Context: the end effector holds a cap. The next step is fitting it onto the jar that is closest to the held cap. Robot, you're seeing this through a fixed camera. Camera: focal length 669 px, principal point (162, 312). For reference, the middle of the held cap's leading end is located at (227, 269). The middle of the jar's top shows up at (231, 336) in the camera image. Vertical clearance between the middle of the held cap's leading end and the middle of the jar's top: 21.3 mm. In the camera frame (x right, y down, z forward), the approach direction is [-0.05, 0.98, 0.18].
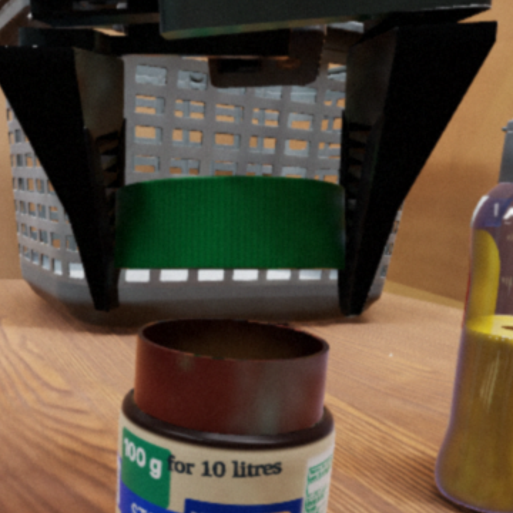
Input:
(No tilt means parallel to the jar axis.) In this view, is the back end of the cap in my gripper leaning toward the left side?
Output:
Yes

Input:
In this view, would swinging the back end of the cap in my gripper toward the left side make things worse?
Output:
Yes

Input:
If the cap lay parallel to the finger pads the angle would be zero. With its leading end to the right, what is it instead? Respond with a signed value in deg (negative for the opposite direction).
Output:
0

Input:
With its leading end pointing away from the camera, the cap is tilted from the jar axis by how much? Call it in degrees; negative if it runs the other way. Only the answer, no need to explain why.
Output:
-7

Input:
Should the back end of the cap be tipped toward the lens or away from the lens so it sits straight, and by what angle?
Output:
Toward the lens, 7°

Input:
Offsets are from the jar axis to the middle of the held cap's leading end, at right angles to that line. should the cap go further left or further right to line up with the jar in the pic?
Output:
further right

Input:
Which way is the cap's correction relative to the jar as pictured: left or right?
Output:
Right
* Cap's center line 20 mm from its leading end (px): (228, 201)
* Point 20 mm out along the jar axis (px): (236, 272)
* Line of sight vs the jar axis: 78°
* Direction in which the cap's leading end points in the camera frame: [0.00, 1.00, 0.06]
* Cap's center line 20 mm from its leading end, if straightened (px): (232, 201)
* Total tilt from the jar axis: 8°
